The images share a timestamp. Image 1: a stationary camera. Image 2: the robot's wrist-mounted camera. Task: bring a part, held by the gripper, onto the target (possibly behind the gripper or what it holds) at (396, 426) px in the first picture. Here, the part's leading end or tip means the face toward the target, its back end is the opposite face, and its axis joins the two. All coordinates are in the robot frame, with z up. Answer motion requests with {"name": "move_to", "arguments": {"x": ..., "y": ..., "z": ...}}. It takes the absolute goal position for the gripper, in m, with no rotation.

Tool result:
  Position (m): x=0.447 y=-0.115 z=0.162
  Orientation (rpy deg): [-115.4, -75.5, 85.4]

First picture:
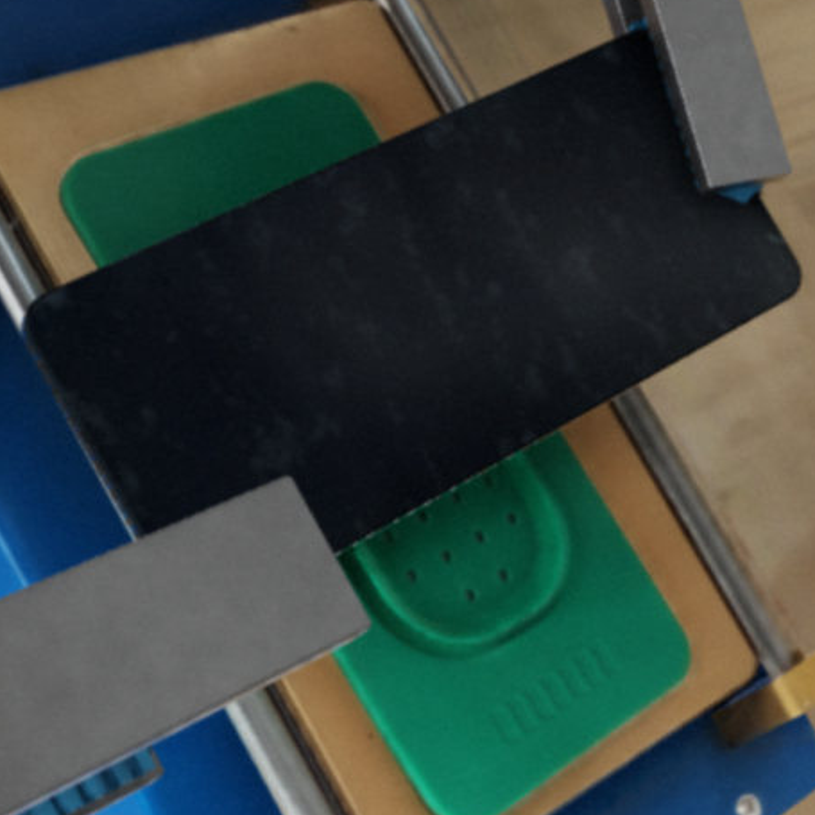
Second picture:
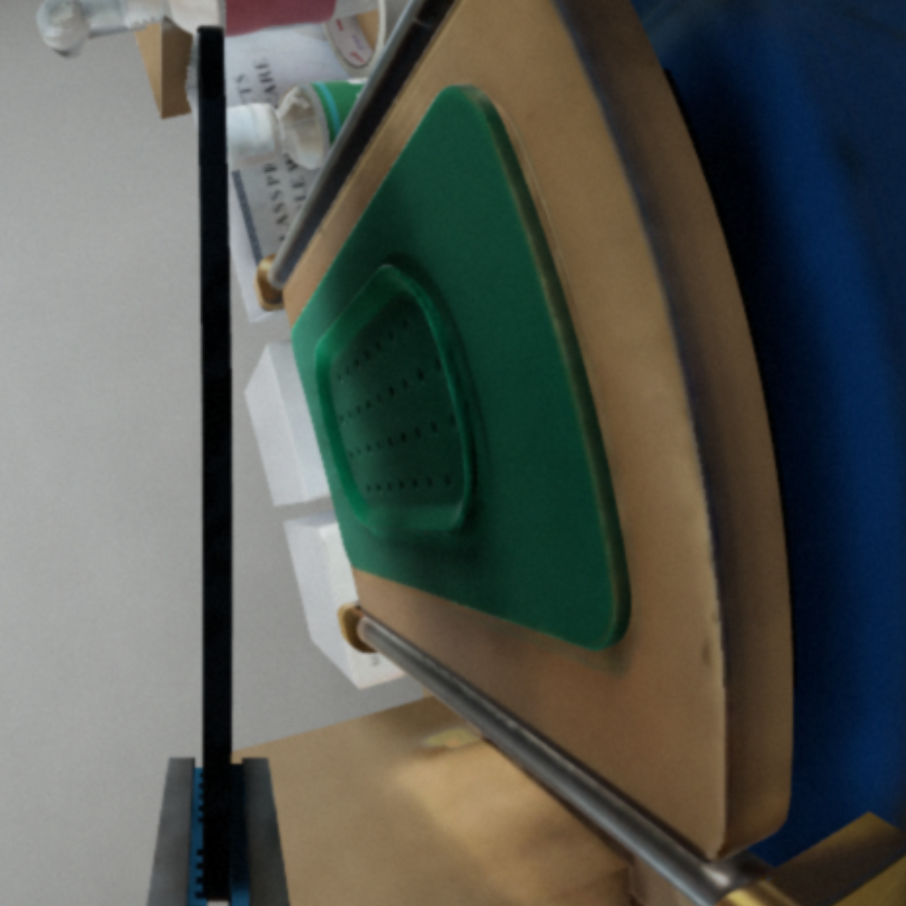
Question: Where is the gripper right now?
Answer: x=0.447 y=-0.115 z=0.162
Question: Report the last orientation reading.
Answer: [-115.4, -75.5, 85.4]
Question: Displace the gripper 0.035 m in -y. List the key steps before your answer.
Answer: Now at x=0.447 y=-0.115 z=0.162
Move by x=0.000 y=-0.035 z=0.000
x: 0.447 + 0.000 = 0.447
y: -0.115 - 0.035 = -0.150
z: 0.162 + 0.000 = 0.162
Answer: {"name": "move_to", "arguments": {"x": 0.447, "y": -0.150, "z": 0.162}}
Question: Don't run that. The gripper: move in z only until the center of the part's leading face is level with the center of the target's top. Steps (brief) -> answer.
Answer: Now at x=0.447 y=-0.115 z=0.162
Move by x=0.000 y=0.000 z=-0.036
x: 0.447 + 0.000 = 0.447
y: -0.115 + 0.000 = -0.115
z: 0.162 - 0.036 = 0.126
Answer: {"name": "move_to", "arguments": {"x": 0.447, "y": -0.115, "z": 0.126}}
